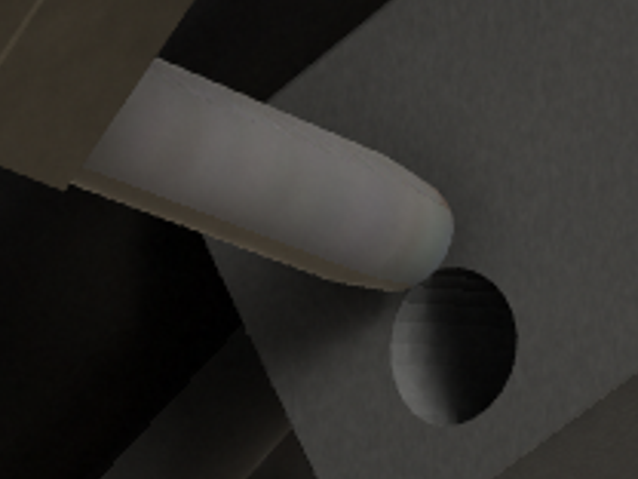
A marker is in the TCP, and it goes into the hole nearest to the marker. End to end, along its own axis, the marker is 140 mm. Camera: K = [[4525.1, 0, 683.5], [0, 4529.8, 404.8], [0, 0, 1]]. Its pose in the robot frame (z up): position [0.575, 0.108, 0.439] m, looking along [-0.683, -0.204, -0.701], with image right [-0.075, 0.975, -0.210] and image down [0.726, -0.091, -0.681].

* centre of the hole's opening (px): (453, 348)
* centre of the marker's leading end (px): (409, 238)
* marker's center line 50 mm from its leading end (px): (172, 148)
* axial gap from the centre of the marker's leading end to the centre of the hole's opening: 3.8 mm
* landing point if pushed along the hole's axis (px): (428, 240)
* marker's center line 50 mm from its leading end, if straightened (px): (129, 213)
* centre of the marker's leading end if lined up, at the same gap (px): (433, 347)
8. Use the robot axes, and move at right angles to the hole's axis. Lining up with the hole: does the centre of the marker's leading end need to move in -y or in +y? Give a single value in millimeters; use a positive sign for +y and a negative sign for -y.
2.1
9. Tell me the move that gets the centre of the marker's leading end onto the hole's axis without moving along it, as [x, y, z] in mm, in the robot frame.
[10.3, 2.1, -7.6]
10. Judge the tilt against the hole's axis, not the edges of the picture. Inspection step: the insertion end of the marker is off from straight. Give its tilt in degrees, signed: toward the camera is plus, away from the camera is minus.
-5°
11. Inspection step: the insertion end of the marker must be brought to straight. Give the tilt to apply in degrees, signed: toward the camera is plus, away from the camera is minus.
5°
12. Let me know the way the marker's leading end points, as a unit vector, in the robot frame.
[-0.52, 0.24, -0.82]
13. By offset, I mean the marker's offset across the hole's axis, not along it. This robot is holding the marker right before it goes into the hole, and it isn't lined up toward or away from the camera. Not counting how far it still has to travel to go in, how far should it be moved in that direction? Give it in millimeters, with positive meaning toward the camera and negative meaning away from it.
+4.5 mm
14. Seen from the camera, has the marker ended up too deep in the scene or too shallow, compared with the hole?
Too deep
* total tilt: 10 degrees
